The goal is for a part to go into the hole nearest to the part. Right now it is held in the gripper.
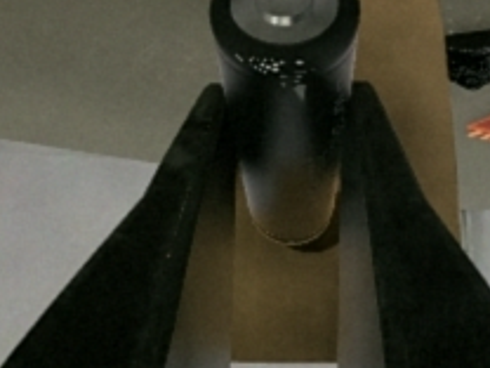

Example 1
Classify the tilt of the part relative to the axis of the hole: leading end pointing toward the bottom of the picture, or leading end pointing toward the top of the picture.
Down
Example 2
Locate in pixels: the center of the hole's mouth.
(311, 207)
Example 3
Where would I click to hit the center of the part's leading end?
(291, 205)
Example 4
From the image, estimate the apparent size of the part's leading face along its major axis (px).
83 px
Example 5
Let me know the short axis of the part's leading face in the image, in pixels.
78 px
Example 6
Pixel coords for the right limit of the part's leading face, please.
(333, 205)
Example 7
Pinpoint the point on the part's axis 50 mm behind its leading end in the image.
(286, 80)
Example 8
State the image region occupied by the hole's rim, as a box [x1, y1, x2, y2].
[266, 164, 355, 253]
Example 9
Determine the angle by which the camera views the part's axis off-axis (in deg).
21°
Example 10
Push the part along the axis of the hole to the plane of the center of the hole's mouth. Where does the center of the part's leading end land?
(291, 207)
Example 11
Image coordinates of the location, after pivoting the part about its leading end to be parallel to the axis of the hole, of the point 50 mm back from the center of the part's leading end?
(279, 132)
